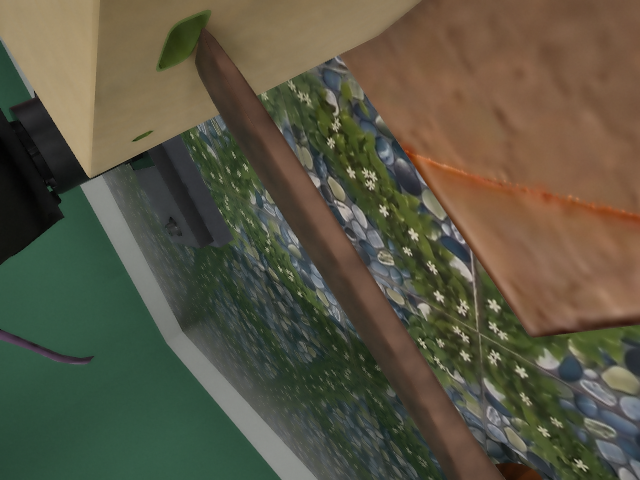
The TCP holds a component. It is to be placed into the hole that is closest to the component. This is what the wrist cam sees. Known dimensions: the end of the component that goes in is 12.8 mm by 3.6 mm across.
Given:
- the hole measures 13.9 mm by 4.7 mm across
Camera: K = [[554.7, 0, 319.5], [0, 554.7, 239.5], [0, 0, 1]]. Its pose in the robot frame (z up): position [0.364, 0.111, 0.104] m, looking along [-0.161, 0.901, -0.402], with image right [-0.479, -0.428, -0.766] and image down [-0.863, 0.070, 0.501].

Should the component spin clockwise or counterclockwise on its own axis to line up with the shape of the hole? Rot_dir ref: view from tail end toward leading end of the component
Clockwise
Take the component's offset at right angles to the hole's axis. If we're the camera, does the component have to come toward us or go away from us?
toward us
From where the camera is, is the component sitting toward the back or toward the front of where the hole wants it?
back
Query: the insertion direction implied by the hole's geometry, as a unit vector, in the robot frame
[1.00, 0.01, 0.00]
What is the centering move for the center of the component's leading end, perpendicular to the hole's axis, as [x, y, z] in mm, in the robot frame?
[0.0, -0.9, 2.1]
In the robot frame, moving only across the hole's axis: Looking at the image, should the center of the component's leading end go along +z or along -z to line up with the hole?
+z
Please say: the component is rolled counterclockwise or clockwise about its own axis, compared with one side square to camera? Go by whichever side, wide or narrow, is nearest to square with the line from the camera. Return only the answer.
Clockwise
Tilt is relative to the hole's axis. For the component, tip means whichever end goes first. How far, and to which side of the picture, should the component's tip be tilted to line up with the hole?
3° to the right
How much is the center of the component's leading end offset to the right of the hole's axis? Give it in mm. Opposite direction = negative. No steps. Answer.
2
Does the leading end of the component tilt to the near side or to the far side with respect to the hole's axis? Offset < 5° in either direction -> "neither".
neither
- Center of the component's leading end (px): [199, 46]
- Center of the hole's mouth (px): [181, 43]
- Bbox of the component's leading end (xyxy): [191, 26, 207, 64]
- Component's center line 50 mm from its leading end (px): [410, 380]
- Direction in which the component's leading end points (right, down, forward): [-0.53, -0.83, -0.16]
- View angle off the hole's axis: 76°
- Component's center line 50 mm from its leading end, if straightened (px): [393, 391]
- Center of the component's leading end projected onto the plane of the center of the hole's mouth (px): [195, 40]
